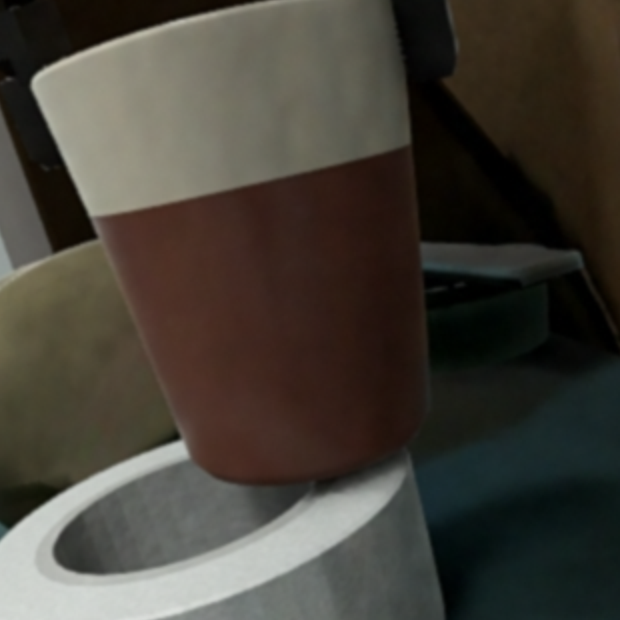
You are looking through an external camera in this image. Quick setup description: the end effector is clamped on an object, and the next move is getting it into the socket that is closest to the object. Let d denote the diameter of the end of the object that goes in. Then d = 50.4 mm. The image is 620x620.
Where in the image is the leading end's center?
[311, 436]
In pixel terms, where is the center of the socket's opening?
[183, 503]
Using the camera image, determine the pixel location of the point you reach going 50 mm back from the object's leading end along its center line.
[248, 172]
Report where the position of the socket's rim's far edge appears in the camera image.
[179, 461]
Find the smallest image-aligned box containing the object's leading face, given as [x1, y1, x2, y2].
[197, 393, 427, 489]
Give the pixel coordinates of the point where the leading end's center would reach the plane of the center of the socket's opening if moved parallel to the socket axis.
[316, 453]
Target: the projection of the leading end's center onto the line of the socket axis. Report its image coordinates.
[177, 486]
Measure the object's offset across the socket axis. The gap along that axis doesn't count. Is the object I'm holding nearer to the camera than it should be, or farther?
It's farther than it should be.
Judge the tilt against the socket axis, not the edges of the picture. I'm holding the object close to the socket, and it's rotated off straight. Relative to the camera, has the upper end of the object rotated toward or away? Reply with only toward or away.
toward
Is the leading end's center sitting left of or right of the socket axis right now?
right
